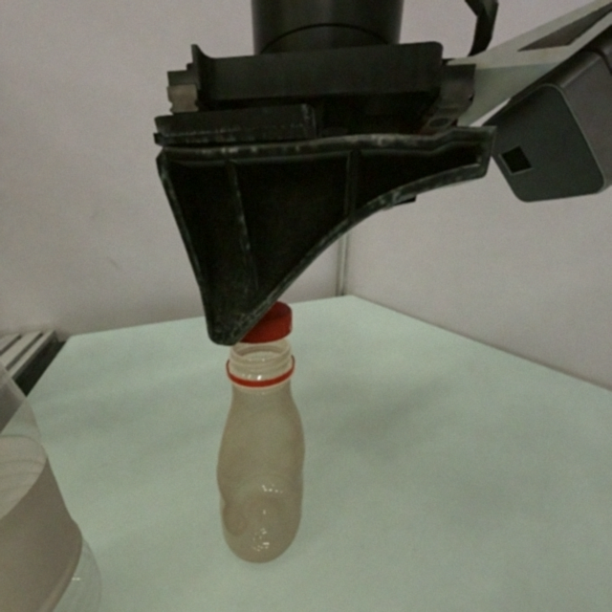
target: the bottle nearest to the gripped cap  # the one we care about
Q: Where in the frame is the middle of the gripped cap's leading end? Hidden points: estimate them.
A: [257, 327]
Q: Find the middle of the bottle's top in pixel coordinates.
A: [260, 344]
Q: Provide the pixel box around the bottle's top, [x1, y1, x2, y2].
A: [230, 332, 290, 360]
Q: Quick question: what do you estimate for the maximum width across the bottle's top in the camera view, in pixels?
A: 60
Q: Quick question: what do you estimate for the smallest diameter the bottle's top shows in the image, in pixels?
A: 28
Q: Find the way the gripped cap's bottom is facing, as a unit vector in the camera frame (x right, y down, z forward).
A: [-0.05, 0.95, 0.32]
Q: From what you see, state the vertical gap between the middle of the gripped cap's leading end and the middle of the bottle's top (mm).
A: 9.6
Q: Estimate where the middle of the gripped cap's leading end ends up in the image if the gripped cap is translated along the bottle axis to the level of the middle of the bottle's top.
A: [258, 342]
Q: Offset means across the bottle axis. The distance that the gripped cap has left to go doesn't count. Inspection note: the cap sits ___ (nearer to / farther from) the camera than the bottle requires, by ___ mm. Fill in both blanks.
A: Farther from, 2.7 mm
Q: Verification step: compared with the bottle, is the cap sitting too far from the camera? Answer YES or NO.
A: YES
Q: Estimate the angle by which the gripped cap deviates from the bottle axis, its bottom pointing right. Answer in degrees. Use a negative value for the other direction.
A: -0.8
